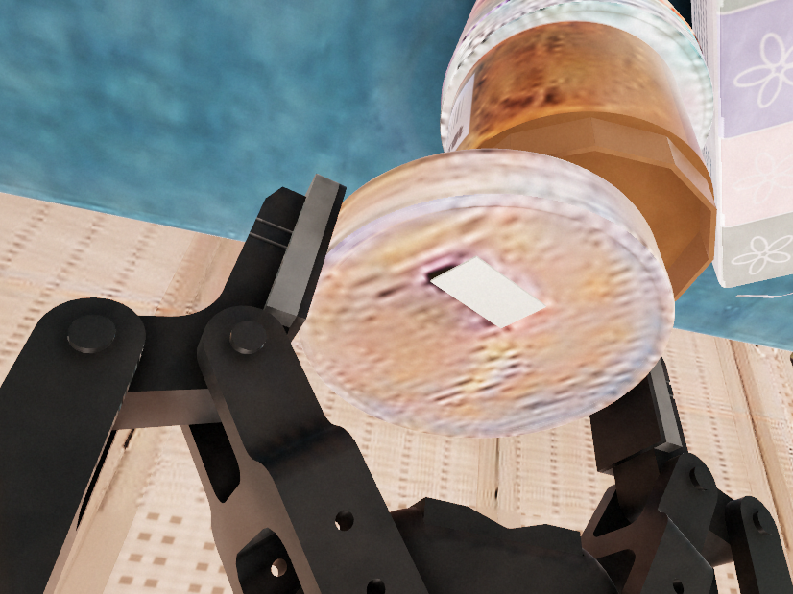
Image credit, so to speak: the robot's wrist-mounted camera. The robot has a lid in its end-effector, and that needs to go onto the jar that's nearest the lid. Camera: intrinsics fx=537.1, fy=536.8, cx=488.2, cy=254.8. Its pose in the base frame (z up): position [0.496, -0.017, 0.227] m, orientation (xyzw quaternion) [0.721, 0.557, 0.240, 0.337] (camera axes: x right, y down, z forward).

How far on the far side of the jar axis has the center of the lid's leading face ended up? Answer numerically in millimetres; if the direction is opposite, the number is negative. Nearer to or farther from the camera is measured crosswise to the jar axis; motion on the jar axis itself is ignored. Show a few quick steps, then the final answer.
Leading end at [485, 296], jar at [575, 256]
Gap along the axis ≈ 20.6 mm
Pushed straight on, it lands at [488, 235]
Its miss has a component of 24.4 px to the near side
Scale that way ≈ 2.44 px/mm
Offset = 24.4 / 2.44 = 10.0 mm
Answer: -10.0
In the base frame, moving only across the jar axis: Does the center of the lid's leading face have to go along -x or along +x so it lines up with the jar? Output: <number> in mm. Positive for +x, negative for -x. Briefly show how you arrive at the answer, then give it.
Move right ≈ 23.7 mm, along [0.18, 0.98, 0.00]
Move to the far side ≈ 10.0 mm, along [0.98, -0.18, 0.00]
x: 23.7 × 0.18 + 10.0 × 0.98 = 14.1 mm
Answer: 14.1
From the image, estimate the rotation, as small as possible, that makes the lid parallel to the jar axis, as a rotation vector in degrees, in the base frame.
[5, 5, 0]
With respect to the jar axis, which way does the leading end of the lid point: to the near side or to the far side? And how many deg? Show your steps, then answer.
If it were straight, the lid would be seen about 53° from end-on
It's seen about 47° from end-on
Its rear end leans 53 - 47 = 6° to the near side, so its leading end points to the far side
Answer: Far side, 6°
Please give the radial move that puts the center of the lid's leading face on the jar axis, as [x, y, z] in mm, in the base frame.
[14.2, 21.5, 0.0]
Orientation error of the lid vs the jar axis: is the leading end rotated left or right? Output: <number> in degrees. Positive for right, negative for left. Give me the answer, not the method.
-4
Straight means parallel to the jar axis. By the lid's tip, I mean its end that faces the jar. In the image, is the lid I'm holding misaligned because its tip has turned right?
No
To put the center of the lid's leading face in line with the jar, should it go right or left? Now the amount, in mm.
Right, 23.7 mm
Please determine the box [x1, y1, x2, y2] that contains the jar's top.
[441, 147, 716, 331]
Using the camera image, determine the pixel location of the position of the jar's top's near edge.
[581, 146]
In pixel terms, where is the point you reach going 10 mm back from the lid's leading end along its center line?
[487, 327]
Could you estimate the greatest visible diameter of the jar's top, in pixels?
277 px
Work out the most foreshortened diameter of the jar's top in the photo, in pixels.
181 px
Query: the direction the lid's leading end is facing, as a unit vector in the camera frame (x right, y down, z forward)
[-0.04, -0.67, 0.74]
